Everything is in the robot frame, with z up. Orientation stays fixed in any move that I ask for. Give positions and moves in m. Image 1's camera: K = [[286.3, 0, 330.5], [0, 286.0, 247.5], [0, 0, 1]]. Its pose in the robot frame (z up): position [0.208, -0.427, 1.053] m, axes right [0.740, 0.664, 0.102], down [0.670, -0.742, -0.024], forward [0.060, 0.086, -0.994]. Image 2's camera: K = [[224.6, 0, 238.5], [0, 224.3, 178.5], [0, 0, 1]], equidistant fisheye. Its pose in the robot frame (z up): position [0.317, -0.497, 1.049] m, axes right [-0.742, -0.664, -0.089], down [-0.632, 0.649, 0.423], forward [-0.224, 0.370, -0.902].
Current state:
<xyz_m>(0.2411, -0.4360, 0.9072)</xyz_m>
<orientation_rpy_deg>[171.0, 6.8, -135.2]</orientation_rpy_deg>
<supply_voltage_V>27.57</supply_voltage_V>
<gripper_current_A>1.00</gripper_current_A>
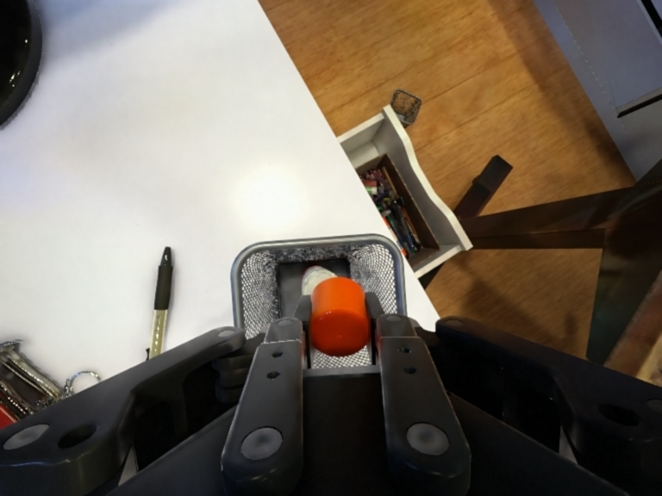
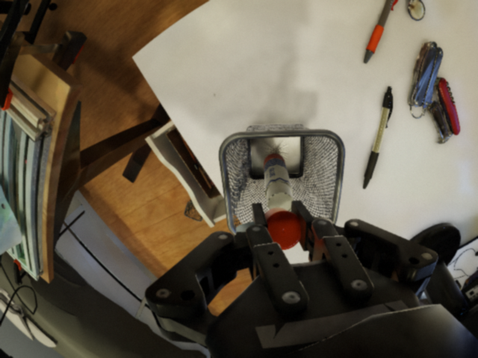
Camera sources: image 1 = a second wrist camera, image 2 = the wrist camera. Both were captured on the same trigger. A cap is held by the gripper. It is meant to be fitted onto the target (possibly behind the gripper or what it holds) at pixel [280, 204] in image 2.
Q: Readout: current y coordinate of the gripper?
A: -0.4360 m
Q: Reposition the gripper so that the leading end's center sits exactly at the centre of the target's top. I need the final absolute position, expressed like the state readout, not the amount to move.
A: (0.2383, -0.4396, 0.8776)
